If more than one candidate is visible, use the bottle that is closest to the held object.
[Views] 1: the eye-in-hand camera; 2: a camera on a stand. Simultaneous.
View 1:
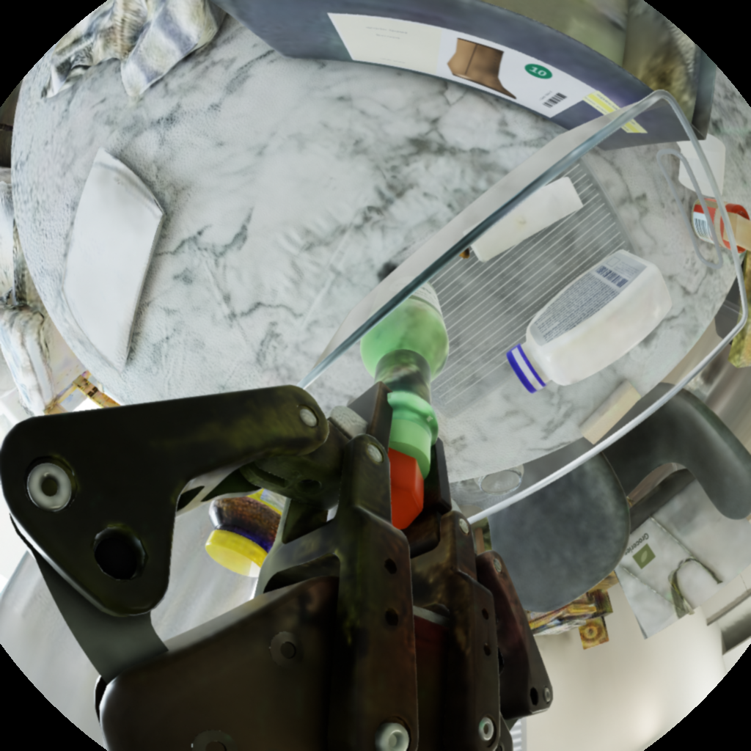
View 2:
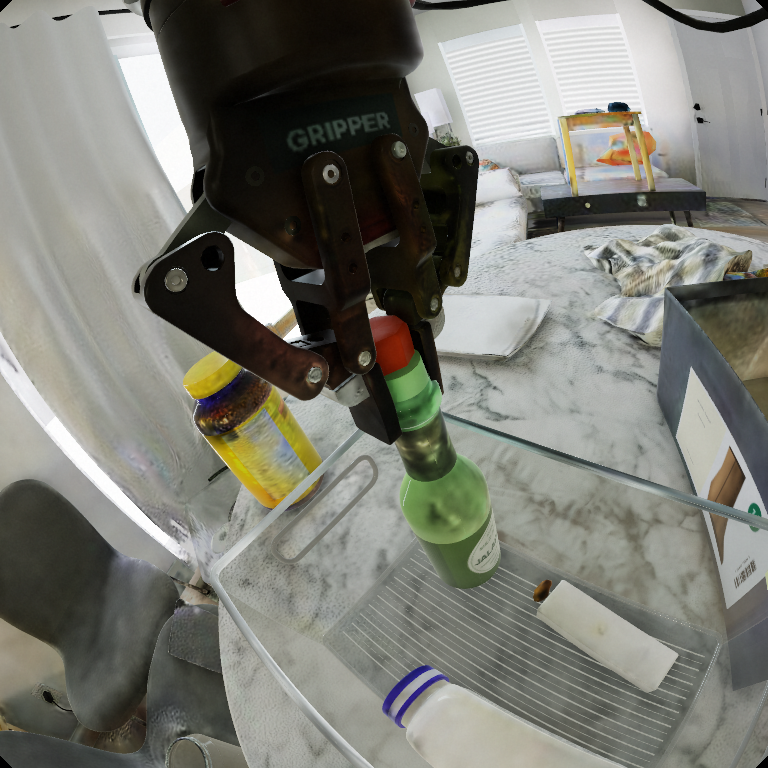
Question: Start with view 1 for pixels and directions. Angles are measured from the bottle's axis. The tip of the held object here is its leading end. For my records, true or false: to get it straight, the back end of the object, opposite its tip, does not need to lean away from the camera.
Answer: False
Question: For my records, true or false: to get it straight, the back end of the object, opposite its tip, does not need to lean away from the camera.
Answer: False
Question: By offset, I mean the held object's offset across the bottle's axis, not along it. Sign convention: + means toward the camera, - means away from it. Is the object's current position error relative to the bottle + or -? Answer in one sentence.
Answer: The error is -.
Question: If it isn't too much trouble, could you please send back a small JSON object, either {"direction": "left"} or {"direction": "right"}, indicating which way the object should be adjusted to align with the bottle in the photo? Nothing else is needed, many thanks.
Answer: {"direction": "right"}
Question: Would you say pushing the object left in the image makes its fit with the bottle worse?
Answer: Yes
